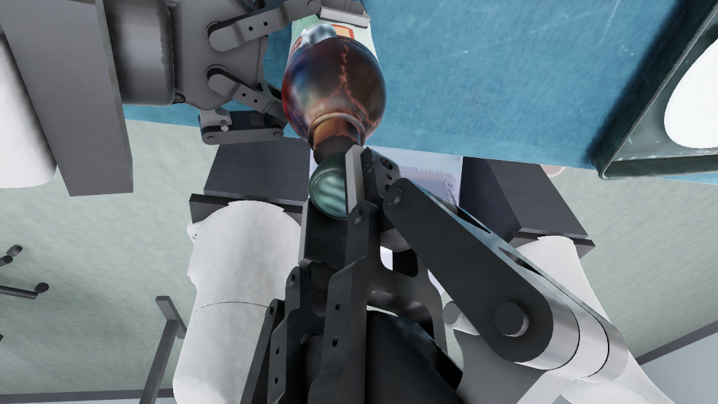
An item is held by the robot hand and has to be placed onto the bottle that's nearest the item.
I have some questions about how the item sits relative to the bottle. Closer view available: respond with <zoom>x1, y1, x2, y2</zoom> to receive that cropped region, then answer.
<zoom>280, 110, 400, 230</zoom>
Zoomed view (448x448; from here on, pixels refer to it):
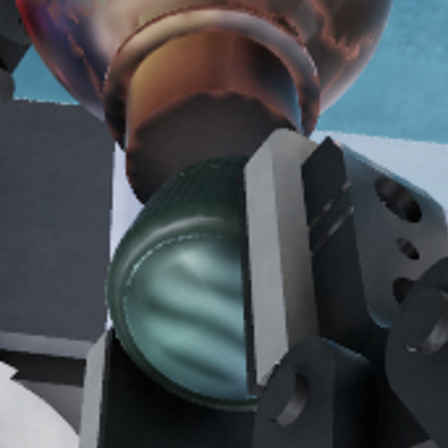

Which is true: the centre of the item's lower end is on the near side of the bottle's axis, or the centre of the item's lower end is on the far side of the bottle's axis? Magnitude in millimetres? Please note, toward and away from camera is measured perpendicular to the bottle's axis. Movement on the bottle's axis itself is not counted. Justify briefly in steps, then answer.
Leading end at [249, 254], bottle at [215, 165]
Gap along the axis ≈ 19.1 mm
Pushed straight on, it lands at [243, 161]
Its miss has a component of 2.5 px to the near side
Scale that way ≈ 5.68 px/mm
Offset = 2.5 / 5.68 = 0.4 mm
=> 0.4 mm to the near side

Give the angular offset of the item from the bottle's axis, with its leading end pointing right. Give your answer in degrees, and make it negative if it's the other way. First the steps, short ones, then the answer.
Leading end at [249, 254]
10 mm back along its center line: [230, 295]
If it were straight, that would be at [253, 309]
The difference has a component of 22.3 px left
At about 8.16 px/mm, that's 22.3 / 8.16 = 2.7 mm
Its tail end leans asin(2.7 / 10) = 16° that way, so its leading end points right
=> 16

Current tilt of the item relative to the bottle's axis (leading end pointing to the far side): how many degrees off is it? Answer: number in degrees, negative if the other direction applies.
13
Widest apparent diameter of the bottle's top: 182 px
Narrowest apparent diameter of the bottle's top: 142 px
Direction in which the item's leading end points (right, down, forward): [0.21, -0.55, 0.81]
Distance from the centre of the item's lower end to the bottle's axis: 3.9 mm
